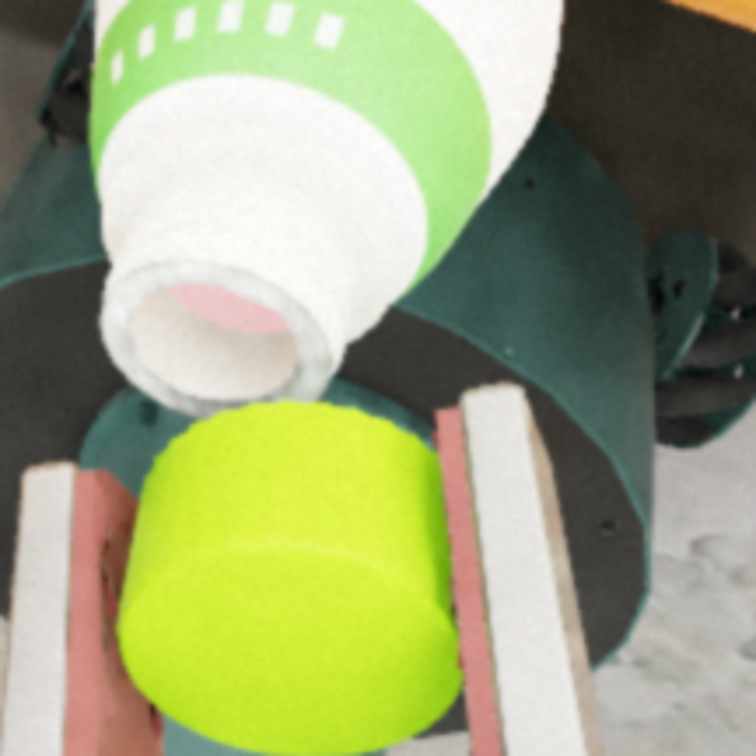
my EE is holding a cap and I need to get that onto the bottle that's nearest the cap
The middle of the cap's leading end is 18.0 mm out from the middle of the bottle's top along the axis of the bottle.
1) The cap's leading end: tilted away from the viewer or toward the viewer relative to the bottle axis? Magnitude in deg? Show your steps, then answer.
If it were straight, the cap would be seen about 55° from end-on
It's seen about 48° from end-on
Its tail end leans 55 - 48 = 7° toward the viewer, so its leading end points away from the viewer
Final answer: Away, 7 deg
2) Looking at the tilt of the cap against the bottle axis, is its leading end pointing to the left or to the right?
Left
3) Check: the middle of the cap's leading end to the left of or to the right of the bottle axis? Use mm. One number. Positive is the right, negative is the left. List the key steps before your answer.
Leading end at (304, 521), bottle at (214, 348)
Gap along the axis ≈ 18.0 mm
Pushed straight on, it lands at (338, 382)
Its miss has a component of 128.0 px to the right
Scale that way ≈ 9.5 px/mm
Offset = 128.0 / 9.5 = 13.5 mm
Final answer: 13.5
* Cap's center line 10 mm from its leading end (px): (296, 605)
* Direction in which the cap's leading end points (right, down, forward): [0.10, -0.63, 0.77]
